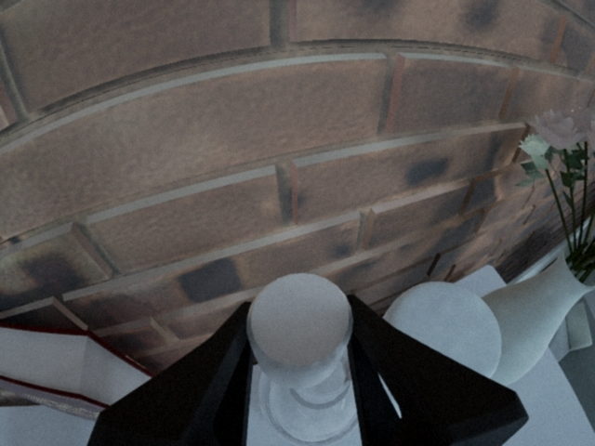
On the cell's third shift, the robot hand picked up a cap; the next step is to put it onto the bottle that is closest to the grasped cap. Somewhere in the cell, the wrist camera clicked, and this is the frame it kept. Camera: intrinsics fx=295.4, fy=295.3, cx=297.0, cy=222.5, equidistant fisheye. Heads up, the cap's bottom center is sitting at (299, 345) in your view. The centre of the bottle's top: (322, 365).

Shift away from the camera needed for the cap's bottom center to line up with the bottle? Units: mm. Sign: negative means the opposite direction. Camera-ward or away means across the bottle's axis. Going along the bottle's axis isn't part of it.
-0.4
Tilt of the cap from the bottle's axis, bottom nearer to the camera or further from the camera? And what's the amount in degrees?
0°
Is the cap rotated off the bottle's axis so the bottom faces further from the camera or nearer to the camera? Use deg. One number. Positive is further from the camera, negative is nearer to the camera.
0
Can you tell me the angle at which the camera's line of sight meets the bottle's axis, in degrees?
15°
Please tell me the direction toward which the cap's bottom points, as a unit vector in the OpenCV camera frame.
[0.00, 0.67, 0.74]
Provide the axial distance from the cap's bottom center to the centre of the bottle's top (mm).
29.1 mm
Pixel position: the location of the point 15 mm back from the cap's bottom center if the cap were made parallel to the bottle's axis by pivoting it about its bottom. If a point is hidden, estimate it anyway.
(298, 332)
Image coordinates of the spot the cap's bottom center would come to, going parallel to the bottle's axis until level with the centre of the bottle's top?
(299, 363)
